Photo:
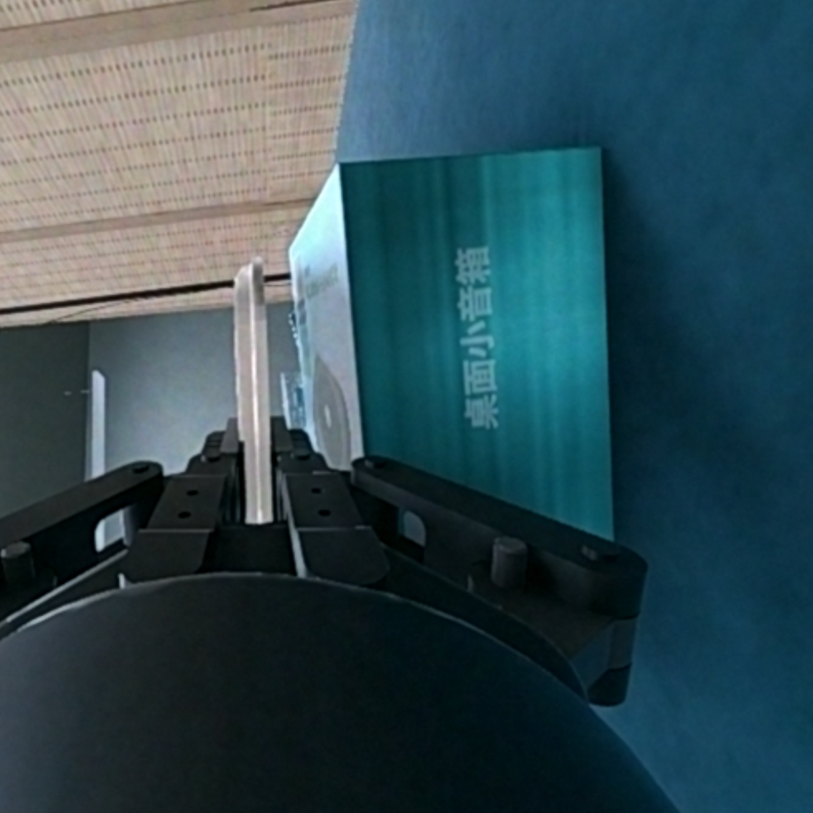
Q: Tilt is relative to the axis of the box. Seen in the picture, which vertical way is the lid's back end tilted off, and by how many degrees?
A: Up, 4°

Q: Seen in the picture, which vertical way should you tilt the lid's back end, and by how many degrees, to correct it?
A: Down, 4°

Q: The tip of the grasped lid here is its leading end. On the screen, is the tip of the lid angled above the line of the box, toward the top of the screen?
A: No
